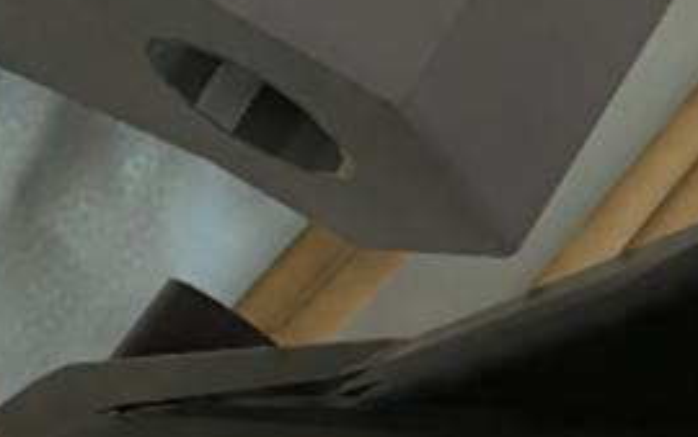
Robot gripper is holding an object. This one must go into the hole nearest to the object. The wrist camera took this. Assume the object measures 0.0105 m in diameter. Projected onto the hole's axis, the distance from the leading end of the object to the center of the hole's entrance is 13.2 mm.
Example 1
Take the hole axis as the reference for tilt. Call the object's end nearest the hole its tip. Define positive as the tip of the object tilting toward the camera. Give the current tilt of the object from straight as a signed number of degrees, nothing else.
4.4
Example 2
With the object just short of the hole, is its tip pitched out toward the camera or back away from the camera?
Out toward the camera
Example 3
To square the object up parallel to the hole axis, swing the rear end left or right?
Right
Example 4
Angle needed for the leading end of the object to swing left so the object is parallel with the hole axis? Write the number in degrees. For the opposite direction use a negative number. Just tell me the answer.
4.7
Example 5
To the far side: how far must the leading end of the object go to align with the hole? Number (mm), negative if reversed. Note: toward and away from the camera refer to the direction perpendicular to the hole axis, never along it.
8.6
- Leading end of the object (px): [246, 338]
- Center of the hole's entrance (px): [249, 109]
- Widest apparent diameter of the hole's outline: 218 px
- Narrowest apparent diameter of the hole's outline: 60 px
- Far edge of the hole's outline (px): [234, 135]
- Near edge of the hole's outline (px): [264, 81]
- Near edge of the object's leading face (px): [255, 326]
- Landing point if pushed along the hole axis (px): [375, 135]
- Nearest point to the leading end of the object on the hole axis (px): [125, 301]
